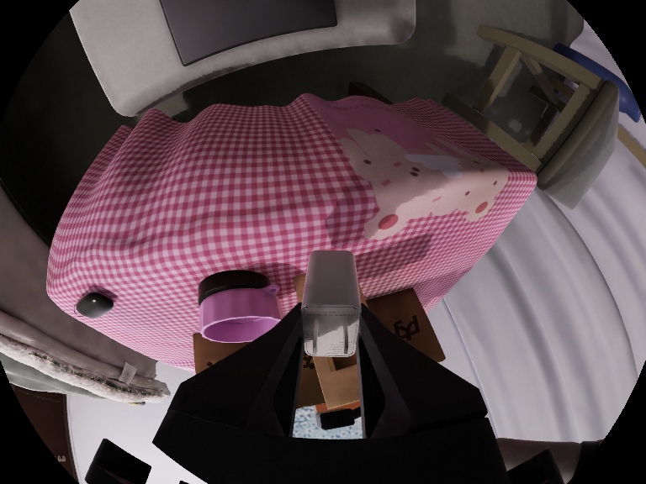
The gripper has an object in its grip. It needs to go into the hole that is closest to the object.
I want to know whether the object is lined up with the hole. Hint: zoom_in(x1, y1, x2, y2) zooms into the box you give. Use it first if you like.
zoom_in(250, 230, 430, 410)
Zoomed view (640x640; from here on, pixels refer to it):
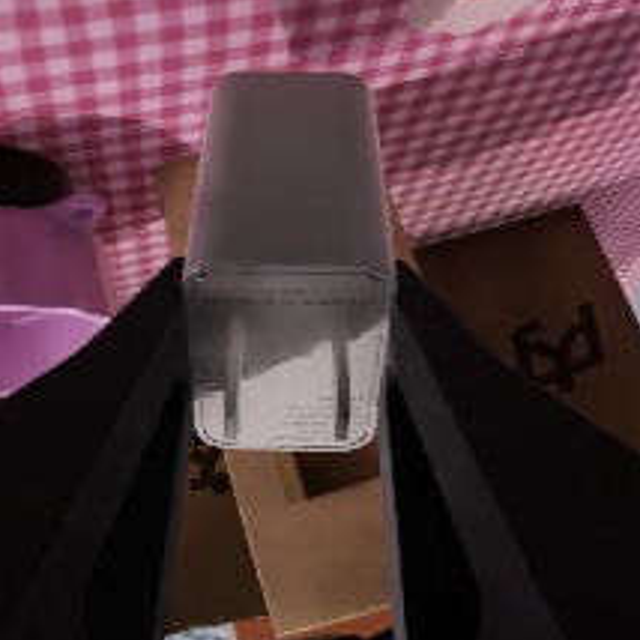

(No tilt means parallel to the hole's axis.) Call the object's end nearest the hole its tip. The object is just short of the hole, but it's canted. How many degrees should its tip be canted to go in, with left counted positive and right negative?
-11°

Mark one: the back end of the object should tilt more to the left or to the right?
left

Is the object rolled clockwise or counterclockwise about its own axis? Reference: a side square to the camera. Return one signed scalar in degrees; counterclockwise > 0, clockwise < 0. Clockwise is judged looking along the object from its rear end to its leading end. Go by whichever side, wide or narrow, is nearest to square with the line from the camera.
0

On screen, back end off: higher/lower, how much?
Higher, 27°

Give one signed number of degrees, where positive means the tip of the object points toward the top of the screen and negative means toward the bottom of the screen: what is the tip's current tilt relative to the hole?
-27

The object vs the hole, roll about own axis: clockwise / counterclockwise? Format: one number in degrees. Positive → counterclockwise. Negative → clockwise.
-15

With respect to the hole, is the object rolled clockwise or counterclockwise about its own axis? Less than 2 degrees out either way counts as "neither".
Clockwise

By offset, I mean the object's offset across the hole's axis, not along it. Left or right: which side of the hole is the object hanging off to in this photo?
left

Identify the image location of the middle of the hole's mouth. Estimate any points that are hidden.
(324, 374)

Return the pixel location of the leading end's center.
(286, 341)

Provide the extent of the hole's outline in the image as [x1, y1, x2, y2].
[226, 247, 431, 505]

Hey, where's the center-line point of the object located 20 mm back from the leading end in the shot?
(288, 257)

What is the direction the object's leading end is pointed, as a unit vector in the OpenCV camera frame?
[0.00, 0.87, 0.50]

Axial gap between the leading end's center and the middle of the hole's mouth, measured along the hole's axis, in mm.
Hard to tell when looking along the axis: about 19 to 37 mm. A look from the side would settle it.

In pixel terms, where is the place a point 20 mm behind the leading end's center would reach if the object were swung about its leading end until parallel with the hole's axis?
(259, 313)

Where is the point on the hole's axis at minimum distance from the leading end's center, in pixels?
(296, 343)

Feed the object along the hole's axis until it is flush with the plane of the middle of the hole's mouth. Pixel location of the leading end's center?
(316, 372)
